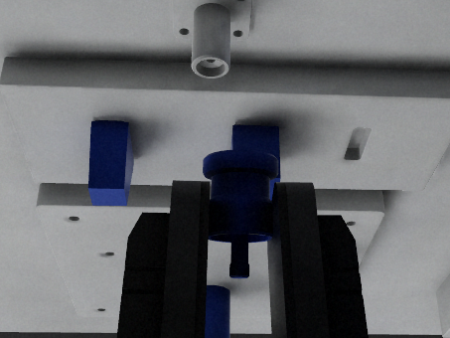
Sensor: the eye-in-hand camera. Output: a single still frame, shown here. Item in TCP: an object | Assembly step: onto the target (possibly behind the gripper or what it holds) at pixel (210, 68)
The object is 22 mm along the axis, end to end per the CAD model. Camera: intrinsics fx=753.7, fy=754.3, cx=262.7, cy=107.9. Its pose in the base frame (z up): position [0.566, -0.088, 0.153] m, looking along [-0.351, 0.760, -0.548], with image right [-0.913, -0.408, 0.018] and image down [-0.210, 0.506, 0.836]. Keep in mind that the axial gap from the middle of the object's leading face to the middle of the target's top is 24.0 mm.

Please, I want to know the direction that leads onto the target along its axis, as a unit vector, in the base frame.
[0.00, 0.00, -1.00]
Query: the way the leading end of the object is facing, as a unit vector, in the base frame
[0.09, -0.25, -0.96]
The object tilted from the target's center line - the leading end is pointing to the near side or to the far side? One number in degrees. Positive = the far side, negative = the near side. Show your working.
If it were straight, the object would be seen about 61° from end-on
It's seen about 76° from end-on
Its back end leans 76 - 61 = 15° to the far side, so its leading end points to the near side
Final answer: -15
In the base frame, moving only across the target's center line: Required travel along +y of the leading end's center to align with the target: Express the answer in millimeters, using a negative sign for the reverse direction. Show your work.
Move right ≈ -6.3 mm, along [-0.93, -0.36, 0.00]
Move to the far side ≈ 3.3 mm, along [-0.36, 0.93, 0.00]
y: -6.3 × -0.36 + 3.3 × 0.93 = 5.3 mm
Final answer: 5.3
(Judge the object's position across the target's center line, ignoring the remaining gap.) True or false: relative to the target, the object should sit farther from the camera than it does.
True
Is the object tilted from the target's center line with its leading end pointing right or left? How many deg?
0 degrees
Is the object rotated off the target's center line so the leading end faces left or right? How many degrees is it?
0 degrees
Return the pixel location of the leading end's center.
(240, 158)
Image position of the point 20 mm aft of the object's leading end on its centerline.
(239, 264)
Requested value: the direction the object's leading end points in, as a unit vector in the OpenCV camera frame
[0.00, -0.95, 0.31]
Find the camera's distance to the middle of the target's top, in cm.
16.1 cm
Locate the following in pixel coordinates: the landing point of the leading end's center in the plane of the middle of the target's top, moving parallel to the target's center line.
(240, 59)
